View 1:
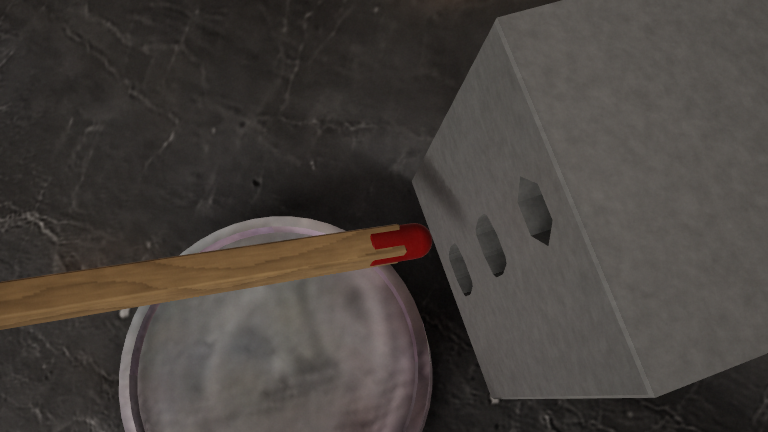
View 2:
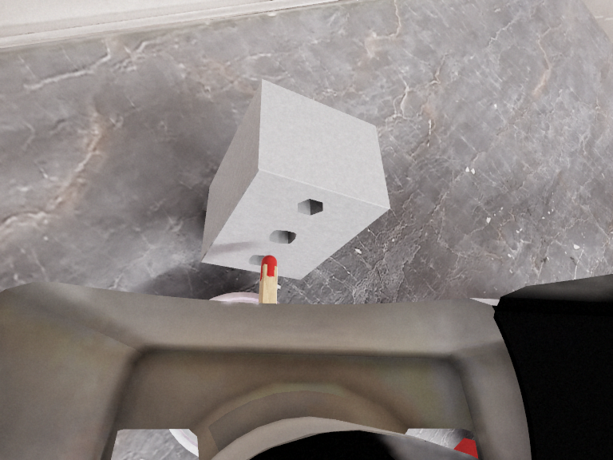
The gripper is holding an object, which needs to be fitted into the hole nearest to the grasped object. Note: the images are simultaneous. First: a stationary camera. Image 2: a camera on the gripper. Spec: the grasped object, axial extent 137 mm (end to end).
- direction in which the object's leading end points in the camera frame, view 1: [0.92, -0.13, 0.37]
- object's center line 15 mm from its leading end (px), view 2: (268, 283)
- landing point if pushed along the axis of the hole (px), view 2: (269, 236)
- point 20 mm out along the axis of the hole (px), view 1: (397, 276)
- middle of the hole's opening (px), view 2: (282, 237)
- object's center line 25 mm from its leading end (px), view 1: (312, 256)
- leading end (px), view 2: (269, 256)
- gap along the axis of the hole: 1.06 cm
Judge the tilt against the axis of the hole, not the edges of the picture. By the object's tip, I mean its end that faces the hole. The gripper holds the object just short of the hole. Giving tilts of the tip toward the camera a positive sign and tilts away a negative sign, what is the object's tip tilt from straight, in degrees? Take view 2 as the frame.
-14°
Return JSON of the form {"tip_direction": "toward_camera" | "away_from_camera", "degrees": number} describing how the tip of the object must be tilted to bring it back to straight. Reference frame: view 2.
{"tip_direction": "toward_camera", "degrees": 14}
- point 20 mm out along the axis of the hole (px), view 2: (282, 276)
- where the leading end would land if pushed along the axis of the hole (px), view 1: (478, 222)
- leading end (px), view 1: (430, 238)
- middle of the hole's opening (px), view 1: (490, 245)
